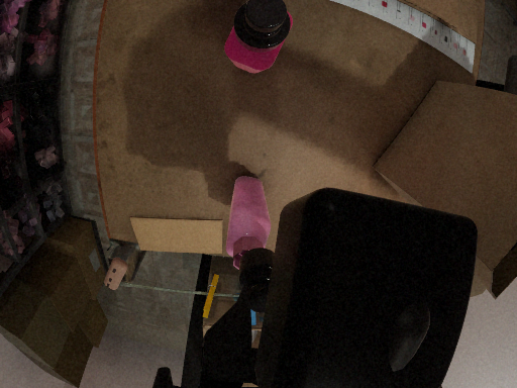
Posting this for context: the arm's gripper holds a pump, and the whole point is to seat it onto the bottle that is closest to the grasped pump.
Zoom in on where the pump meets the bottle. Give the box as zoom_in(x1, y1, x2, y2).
zoom_in(220, 230, 330, 340)
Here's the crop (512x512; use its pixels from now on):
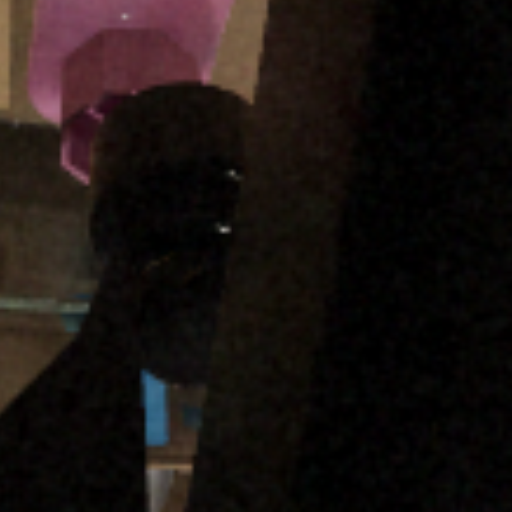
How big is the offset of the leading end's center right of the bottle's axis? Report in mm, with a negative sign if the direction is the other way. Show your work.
Leading end at [182, 158], bottle at [131, 146]
Gap along the axis ≈ 4.2 mm
Pushed straight on, it lands at [180, 142]
Its miss has a component of 49.3 px right
Scale that way ≈ 5.18 px/mm
Offset = 49.3 / 5.18 = 9.5 mm
Answer: 9.5
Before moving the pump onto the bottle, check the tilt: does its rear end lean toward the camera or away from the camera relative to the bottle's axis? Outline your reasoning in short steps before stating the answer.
If it were straight, the pump would be seen about 45° from end-on
It's seen about 38° from end-on
Its rear end leans 45 - 38 = 7° toward the camera, so its leading end points away from the camera
Answer: Toward
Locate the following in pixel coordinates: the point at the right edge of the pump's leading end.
[274, 151]
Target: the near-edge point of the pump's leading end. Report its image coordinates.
[179, 81]
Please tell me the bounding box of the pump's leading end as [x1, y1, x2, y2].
[89, 81, 273, 227]
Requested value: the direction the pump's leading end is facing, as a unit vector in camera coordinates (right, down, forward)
[-0.06, -0.35, 0.94]
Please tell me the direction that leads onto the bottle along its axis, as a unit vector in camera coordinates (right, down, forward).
[-0.05, -0.46, 0.88]
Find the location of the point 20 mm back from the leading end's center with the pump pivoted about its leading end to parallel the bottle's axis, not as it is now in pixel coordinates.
[188, 237]
